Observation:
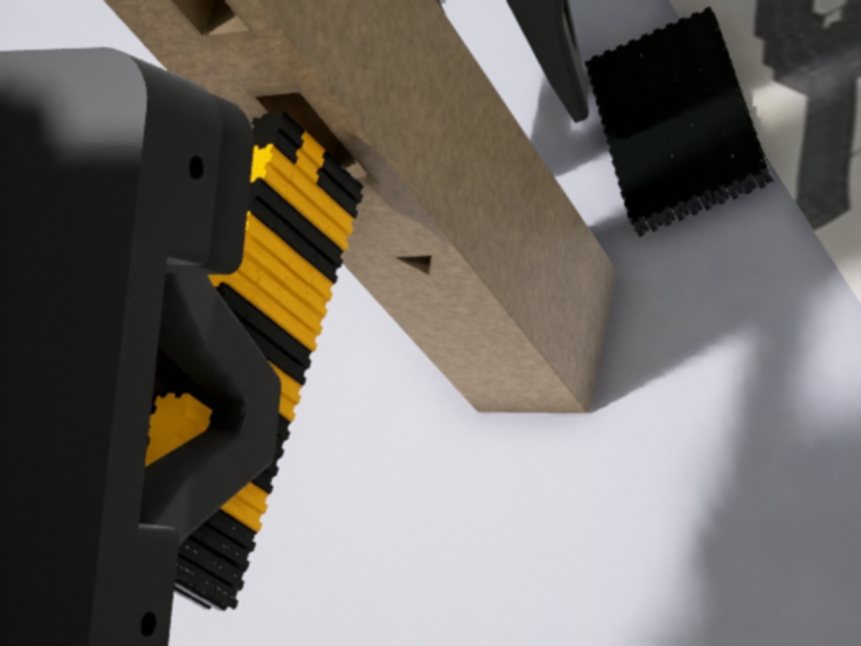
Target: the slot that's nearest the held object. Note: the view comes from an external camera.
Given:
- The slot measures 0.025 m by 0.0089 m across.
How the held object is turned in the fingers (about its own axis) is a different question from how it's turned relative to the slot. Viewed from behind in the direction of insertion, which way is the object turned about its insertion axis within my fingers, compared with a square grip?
Anticlockwise
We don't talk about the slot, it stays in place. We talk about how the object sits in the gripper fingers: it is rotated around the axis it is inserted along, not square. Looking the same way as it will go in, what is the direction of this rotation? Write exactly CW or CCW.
CCW
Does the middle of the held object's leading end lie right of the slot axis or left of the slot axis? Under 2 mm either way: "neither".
neither
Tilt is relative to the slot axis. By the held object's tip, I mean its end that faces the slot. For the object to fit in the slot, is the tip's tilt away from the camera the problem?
No
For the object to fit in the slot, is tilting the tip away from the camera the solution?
Yes
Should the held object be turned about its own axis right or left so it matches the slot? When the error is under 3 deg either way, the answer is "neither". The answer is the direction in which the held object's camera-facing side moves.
right
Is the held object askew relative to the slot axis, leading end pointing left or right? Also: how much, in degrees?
right, 1 deg
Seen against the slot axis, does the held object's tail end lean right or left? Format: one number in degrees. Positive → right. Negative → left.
-1
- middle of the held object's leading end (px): (310, 150)
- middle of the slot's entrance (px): (313, 137)
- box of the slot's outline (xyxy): [254, 92, 369, 179]
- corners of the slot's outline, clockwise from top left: (254, 96), (299, 92), (369, 176), (325, 179)
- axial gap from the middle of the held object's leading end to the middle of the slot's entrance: 2.9 mm
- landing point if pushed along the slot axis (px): (315, 136)
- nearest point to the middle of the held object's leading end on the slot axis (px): (309, 152)
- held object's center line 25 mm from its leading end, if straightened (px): (272, 279)
